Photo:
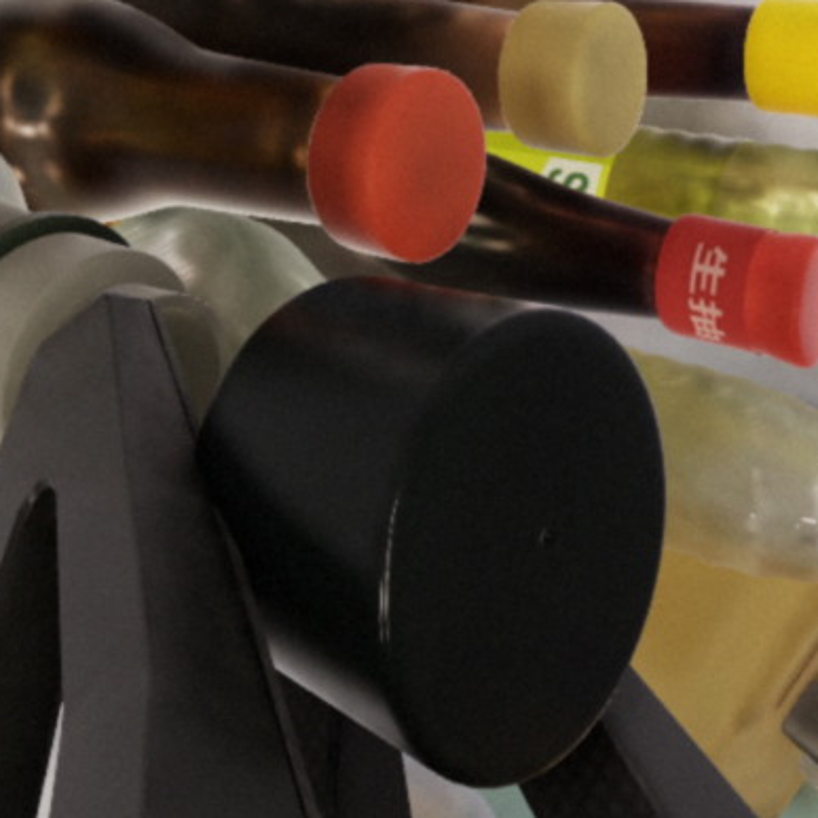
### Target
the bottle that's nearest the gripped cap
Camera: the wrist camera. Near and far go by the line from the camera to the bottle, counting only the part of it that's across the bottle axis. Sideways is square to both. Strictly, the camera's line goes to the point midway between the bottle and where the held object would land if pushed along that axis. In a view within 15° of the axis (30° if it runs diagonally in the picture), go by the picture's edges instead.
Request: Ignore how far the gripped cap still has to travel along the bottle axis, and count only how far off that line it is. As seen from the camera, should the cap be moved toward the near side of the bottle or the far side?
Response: far
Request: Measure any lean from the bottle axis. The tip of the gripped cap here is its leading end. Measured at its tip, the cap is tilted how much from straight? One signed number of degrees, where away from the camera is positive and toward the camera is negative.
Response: +9°
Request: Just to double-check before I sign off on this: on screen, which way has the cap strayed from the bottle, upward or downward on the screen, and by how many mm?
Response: Upward, 0.6 mm
